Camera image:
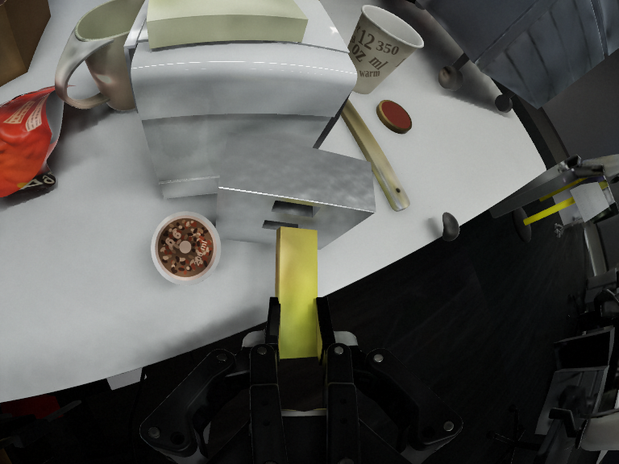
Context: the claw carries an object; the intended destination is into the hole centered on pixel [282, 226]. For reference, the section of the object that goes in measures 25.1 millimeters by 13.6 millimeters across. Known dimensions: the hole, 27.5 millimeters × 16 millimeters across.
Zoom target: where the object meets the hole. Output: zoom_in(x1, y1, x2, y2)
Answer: zoom_in(190, 180, 400, 390)
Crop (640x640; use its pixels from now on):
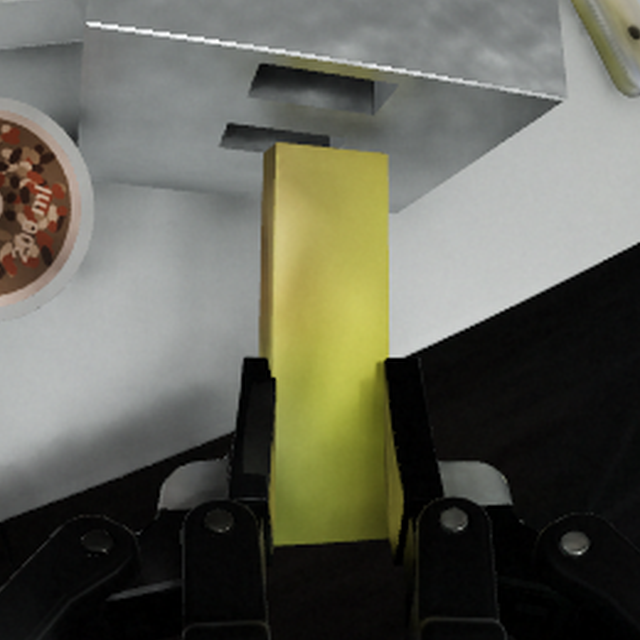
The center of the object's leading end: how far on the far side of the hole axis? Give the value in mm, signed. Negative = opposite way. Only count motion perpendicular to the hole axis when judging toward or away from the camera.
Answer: -9
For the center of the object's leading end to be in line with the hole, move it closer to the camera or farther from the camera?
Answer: farther
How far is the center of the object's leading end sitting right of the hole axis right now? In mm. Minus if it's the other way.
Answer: 10
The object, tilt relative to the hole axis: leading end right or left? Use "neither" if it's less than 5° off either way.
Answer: neither
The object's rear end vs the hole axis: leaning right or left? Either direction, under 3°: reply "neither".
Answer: neither
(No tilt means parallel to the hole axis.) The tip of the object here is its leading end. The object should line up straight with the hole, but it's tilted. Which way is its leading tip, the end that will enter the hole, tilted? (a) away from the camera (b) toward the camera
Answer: b
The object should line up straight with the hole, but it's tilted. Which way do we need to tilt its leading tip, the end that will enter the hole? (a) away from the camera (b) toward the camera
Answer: a
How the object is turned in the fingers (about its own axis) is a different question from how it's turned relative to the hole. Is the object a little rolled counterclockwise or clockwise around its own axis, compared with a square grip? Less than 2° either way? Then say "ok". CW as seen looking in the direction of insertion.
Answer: clockwise
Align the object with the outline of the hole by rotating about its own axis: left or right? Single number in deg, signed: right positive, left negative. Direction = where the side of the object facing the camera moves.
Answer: -2
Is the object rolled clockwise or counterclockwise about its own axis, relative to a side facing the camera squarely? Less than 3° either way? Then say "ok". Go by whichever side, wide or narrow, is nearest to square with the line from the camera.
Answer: clockwise
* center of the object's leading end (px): (324, 150)
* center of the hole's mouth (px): (281, 143)
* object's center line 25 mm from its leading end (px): (323, 267)
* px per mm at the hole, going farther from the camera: 1.6
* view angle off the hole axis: 70°
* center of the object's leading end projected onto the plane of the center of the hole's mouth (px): (325, 130)
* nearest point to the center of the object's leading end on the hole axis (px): (280, 162)
